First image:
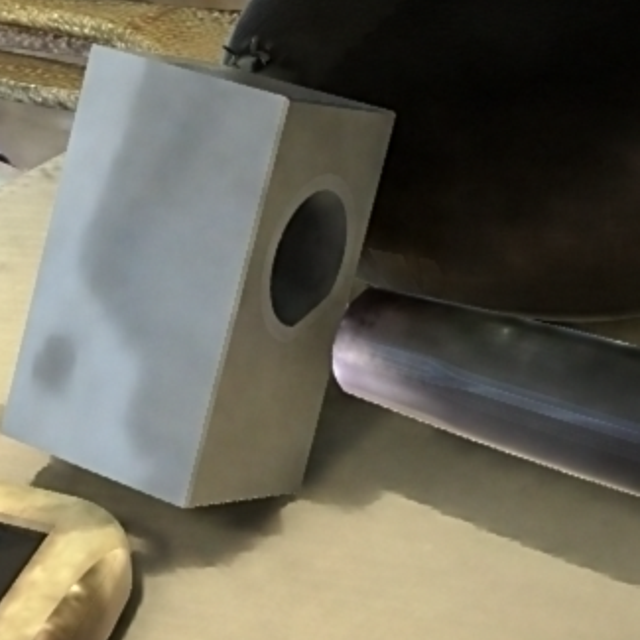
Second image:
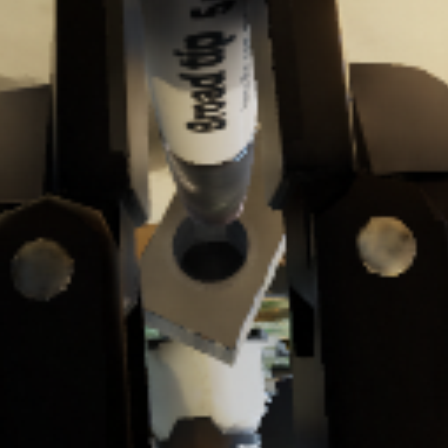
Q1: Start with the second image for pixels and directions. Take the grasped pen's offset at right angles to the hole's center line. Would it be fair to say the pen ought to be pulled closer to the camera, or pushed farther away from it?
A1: pulled
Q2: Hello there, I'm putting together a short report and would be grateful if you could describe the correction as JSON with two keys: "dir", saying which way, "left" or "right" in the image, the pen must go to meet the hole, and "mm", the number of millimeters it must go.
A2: {"dir": "left", "mm": 2}
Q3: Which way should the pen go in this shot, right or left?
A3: It should go left.
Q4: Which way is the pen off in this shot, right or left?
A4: It's off to the right.
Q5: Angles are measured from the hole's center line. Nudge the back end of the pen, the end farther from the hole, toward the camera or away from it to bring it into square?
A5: Away from it
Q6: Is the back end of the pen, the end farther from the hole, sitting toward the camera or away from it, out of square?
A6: Toward the camera
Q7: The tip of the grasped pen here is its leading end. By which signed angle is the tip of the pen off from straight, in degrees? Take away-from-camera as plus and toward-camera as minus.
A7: +2°
